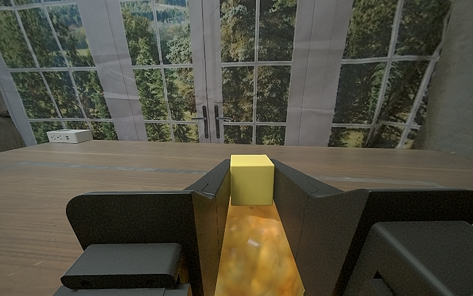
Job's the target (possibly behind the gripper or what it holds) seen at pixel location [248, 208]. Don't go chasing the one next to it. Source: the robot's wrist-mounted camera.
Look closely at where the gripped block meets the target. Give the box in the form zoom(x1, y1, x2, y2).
zoom(200, 130, 300, 230)
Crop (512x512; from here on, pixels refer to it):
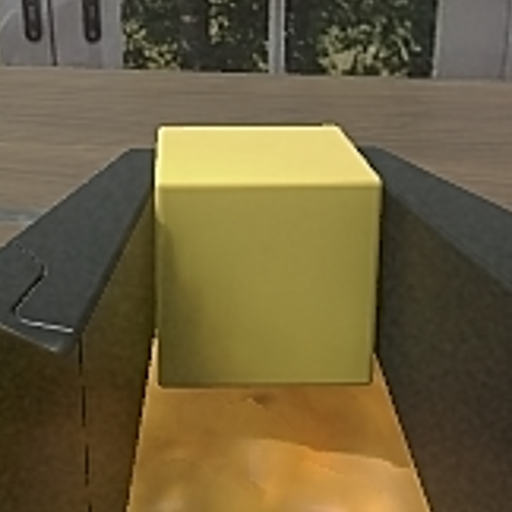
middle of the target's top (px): (249, 401)
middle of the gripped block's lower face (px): (255, 336)
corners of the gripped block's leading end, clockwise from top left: (159, 294), (333, 292), (374, 388), (156, 390)
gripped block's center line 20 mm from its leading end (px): (257, 185)
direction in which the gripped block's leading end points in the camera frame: [0.00, 0.98, 0.20]
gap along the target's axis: 5.5 mm
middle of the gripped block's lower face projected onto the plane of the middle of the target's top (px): (254, 373)
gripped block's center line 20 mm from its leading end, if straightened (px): (257, 191)
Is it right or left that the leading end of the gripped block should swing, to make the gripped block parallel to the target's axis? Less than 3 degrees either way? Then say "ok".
ok
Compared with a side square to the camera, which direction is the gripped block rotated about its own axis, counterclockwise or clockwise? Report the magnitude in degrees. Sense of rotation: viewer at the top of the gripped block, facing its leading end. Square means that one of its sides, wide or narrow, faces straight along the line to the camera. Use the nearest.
counterclockwise, 6.0 degrees
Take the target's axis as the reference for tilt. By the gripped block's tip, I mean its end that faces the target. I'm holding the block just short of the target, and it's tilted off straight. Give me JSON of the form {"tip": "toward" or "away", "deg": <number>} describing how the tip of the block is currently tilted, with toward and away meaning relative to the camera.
{"tip": "toward", "deg": 5.3}
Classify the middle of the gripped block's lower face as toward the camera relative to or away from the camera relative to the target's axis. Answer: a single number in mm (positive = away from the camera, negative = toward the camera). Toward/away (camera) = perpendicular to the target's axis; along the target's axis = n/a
5.8
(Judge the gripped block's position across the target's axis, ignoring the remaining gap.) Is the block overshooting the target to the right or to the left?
right
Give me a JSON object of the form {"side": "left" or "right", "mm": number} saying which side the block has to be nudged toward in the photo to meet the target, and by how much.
{"side": "left", "mm": 0.6}
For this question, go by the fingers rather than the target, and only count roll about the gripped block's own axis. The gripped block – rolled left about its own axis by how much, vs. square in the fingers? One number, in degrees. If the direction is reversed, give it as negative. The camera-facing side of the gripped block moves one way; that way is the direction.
0.0
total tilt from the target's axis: 5.3 degrees
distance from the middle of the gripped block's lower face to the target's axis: 5.8 mm
